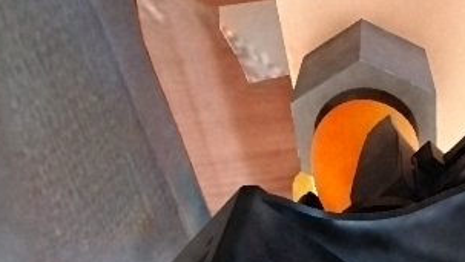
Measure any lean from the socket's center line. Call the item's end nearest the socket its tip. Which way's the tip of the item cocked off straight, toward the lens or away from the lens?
Away
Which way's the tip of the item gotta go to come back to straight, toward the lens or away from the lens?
Toward
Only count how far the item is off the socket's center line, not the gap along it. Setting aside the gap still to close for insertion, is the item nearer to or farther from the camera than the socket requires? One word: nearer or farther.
farther
